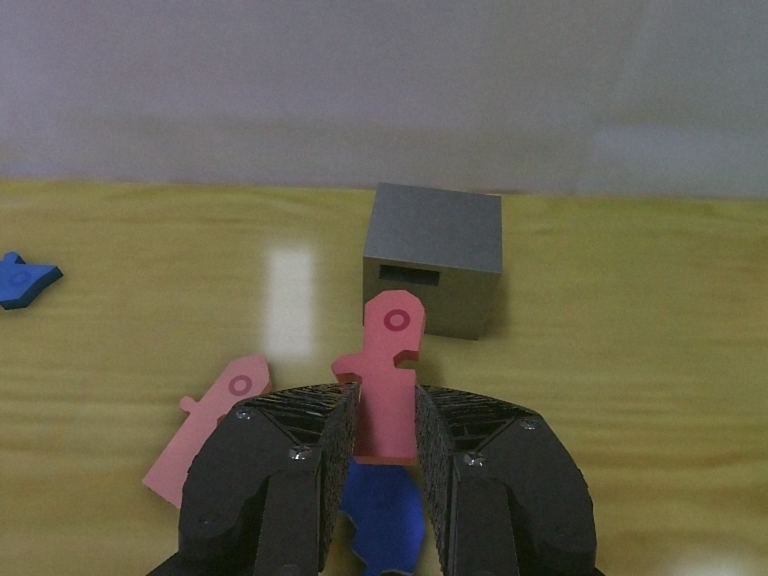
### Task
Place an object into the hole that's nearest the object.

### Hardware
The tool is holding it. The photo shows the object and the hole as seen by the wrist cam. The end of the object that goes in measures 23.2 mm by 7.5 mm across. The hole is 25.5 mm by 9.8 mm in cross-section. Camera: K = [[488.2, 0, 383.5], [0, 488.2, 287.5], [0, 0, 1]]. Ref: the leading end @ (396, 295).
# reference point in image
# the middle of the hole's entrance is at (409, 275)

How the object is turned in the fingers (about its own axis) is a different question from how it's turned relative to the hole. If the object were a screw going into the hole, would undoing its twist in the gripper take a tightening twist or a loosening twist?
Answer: It would take a tightening twist of 8 degrees.
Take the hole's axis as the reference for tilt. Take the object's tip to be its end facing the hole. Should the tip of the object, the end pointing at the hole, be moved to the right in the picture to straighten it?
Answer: Yes
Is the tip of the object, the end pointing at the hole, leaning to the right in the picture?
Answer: No
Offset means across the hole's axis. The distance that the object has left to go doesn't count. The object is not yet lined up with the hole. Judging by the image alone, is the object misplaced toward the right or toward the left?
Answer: Toward the left
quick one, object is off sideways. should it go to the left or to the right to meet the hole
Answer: to the right
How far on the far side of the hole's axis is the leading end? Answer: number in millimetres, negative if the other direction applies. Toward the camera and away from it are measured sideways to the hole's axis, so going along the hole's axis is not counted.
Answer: -2.8
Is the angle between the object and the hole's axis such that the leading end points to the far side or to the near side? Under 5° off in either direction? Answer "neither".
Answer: neither
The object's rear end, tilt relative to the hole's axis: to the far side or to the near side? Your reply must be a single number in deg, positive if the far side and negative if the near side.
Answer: 0
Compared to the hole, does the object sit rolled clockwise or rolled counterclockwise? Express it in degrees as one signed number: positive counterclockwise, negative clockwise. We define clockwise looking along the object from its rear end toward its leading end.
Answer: 9
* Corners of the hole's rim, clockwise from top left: (379, 264), (440, 271), (438, 286), (378, 278)
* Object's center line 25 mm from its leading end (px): (392, 349)
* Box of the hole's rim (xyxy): [378, 264, 440, 286]
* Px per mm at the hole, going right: 2.4
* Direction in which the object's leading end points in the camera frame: [0.07, -0.79, 0.60]
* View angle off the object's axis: 54°
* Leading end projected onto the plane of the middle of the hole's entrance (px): (399, 269)
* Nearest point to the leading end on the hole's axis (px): (405, 300)
